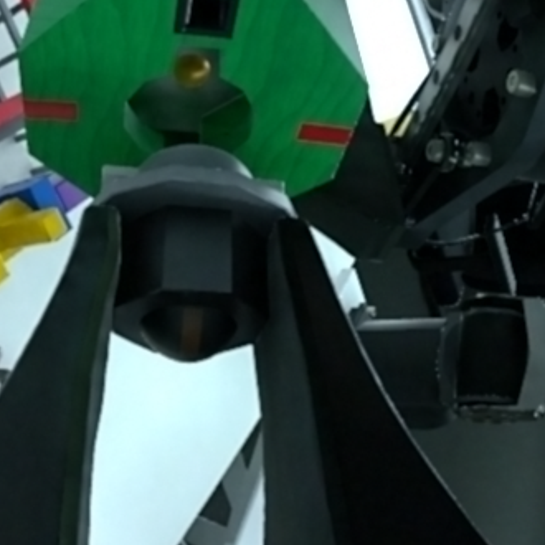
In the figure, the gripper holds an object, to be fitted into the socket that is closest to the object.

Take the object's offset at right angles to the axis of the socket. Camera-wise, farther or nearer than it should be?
Farther
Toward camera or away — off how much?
8 mm away from the camera.
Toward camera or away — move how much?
8 mm toward the camera.
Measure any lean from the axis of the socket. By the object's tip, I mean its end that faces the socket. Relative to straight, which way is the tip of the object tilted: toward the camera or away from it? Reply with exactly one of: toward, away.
toward
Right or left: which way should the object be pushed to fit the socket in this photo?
It should be pushed to the left.
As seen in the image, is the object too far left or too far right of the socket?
Too far right
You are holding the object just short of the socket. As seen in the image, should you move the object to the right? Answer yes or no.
No
